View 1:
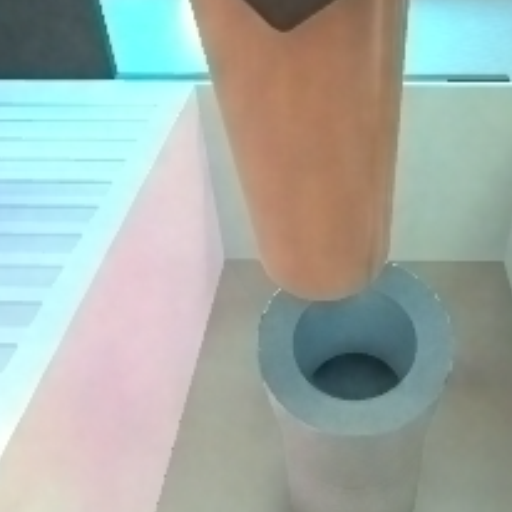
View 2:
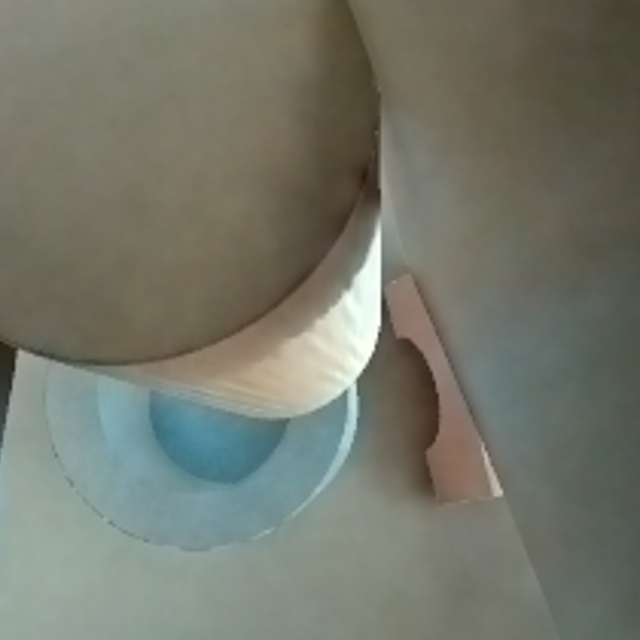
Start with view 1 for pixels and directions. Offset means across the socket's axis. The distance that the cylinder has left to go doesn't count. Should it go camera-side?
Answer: Yes.
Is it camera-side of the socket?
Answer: No.
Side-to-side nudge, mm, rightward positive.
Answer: 6 mm
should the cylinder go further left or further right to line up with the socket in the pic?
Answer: further right
